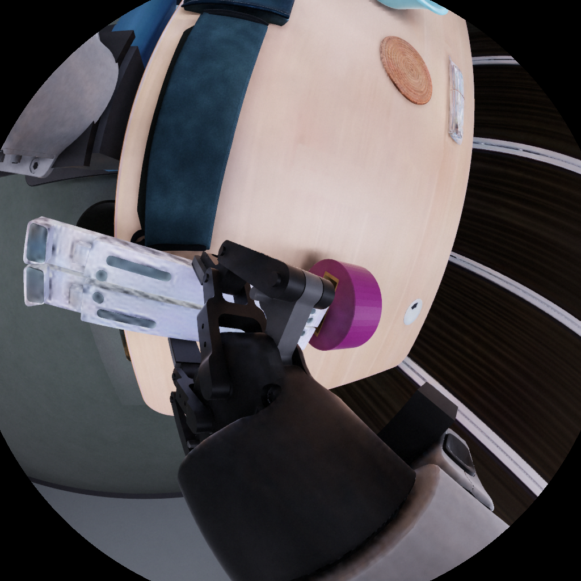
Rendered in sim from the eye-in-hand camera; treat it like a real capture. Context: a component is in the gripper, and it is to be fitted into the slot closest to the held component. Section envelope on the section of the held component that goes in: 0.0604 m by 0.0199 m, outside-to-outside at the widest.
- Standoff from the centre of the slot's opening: 11.0 mm
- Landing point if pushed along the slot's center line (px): (319, 324)
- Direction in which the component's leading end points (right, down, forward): [0.72, 0.21, 0.66]
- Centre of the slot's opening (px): (321, 304)
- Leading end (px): (311, 324)
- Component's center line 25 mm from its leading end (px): (296, 321)
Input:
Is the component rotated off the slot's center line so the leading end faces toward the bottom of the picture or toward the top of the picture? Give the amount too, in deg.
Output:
7 degrees down
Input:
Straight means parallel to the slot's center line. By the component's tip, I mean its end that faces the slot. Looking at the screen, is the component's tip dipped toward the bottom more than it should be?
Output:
Yes
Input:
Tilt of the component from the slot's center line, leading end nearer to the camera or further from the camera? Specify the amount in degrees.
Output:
13 degrees further
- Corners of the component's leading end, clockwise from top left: (319, 297), (330, 306), (304, 350), (294, 340)
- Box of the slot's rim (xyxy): [307, 274, 337, 333]
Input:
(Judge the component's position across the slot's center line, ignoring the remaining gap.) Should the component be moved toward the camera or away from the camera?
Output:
toward the camera
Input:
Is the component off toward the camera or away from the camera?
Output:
away from the camera
